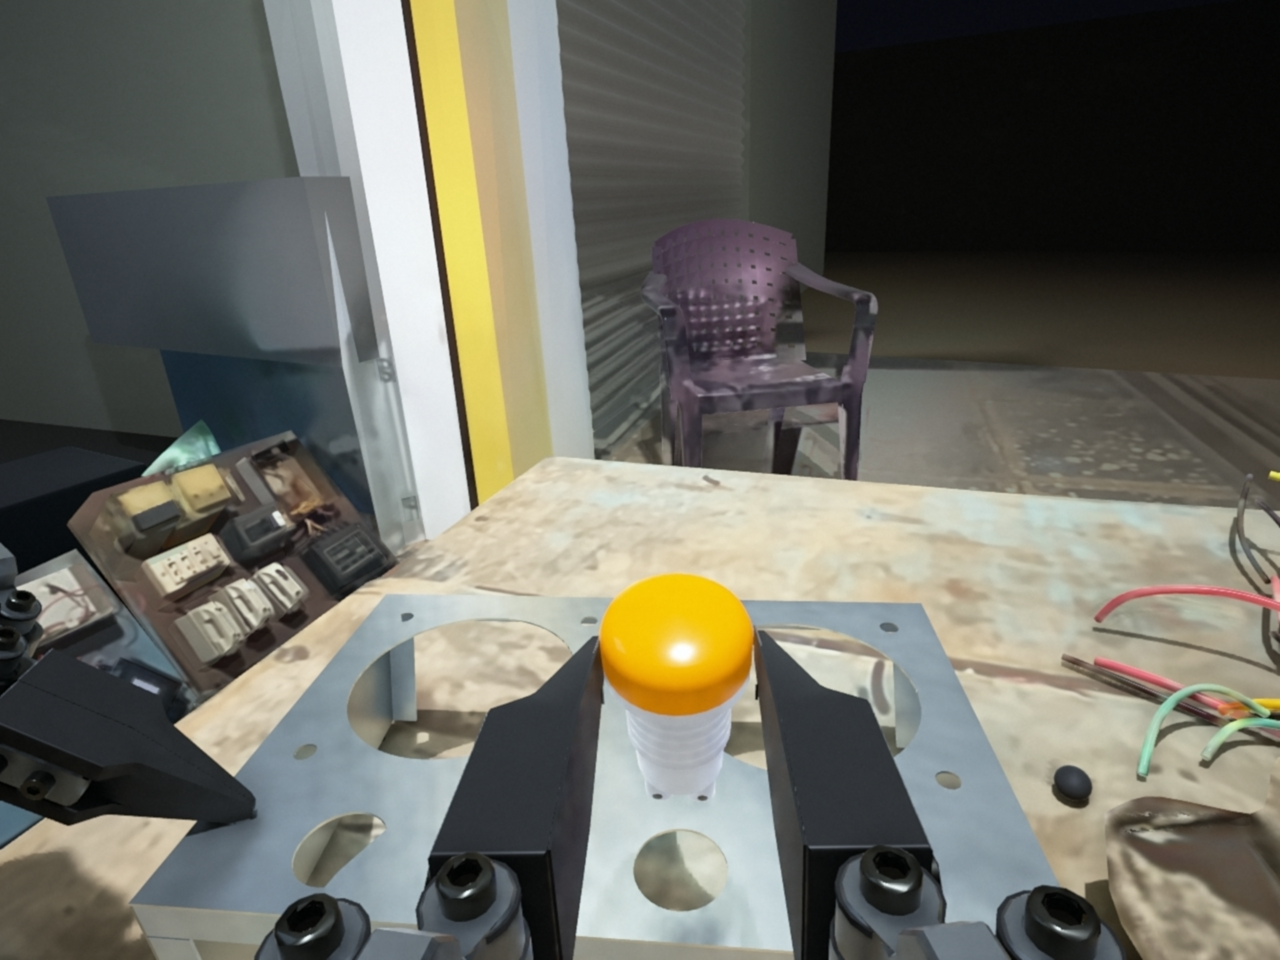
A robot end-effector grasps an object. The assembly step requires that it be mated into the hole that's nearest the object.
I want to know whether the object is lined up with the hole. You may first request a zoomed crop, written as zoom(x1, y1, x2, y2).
zoom(370, 420, 910, 960)
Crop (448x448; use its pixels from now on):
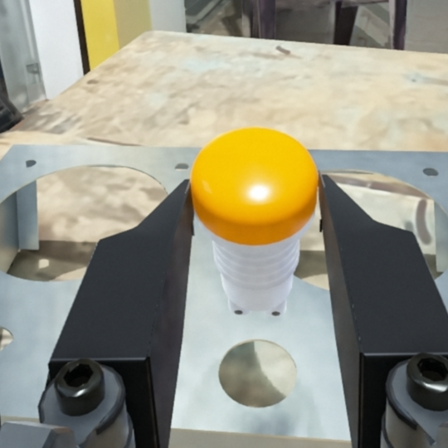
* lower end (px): (257, 297)
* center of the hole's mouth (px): (257, 371)
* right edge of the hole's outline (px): (297, 371)
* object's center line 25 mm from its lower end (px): (255, 237)
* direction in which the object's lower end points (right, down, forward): [0.05, 0.81, 0.58]
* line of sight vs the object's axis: 31.4°
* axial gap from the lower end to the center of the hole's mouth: 25.8 mm
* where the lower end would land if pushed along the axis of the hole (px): (259, 370)
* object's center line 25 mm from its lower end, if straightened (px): (255, 218)

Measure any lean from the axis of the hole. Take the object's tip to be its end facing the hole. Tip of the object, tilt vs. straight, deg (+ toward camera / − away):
-14.2°

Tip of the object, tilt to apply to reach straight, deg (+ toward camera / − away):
14.2°

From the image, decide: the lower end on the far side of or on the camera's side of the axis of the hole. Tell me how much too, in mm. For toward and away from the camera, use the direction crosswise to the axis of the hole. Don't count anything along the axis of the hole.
0.2 mm to the far side

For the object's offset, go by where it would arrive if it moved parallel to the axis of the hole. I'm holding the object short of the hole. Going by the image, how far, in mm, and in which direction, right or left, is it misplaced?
0.7 mm, right

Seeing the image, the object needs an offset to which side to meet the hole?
The left

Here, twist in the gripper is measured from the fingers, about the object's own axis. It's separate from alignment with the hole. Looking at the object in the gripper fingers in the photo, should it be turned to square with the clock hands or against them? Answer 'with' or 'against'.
against
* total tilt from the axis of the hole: 14.2°
